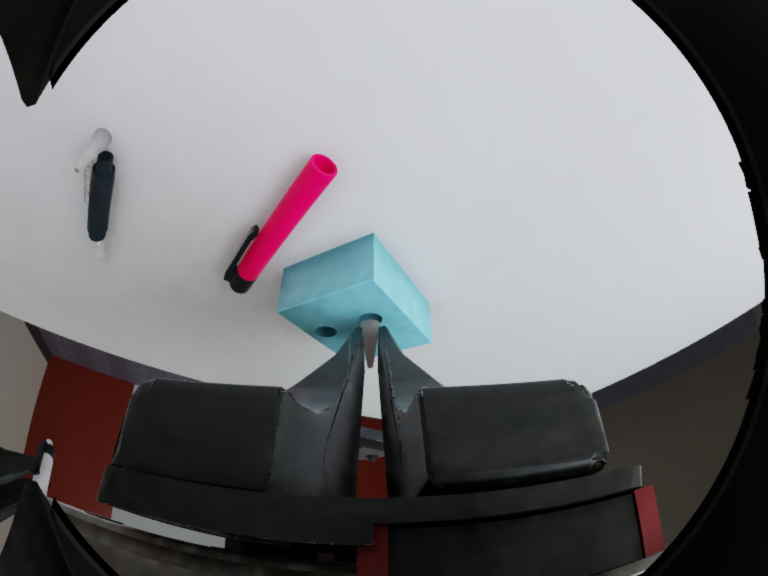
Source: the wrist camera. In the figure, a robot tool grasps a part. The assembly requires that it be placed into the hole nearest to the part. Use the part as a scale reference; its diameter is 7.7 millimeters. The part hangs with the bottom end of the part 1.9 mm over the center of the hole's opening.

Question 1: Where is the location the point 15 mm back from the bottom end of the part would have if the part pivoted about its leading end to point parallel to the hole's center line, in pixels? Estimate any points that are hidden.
(370, 356)
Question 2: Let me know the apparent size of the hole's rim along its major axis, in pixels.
24 px
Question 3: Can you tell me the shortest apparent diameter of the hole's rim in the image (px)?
12 px
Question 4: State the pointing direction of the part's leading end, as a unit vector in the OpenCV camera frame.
[-0.02, -0.87, 0.49]
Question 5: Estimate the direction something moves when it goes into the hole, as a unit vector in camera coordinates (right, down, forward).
[-0.02, -0.82, 0.58]
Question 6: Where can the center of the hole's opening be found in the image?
(370, 319)
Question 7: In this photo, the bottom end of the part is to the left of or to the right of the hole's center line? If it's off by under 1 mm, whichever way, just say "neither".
neither
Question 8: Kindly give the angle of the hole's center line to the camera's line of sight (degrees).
60°
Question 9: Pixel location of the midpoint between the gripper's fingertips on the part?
(369, 323)
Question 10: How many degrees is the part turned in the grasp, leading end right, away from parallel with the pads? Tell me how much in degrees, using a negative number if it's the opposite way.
0
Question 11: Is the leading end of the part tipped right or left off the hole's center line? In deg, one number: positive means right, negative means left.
0
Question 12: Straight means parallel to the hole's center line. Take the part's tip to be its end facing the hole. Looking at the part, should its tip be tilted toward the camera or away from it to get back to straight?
away
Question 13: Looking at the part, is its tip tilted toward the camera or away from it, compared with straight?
toward
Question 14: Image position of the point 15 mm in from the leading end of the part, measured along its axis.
(370, 357)
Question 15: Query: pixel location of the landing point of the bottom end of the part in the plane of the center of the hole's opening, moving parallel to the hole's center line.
(370, 319)
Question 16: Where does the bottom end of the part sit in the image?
(370, 323)
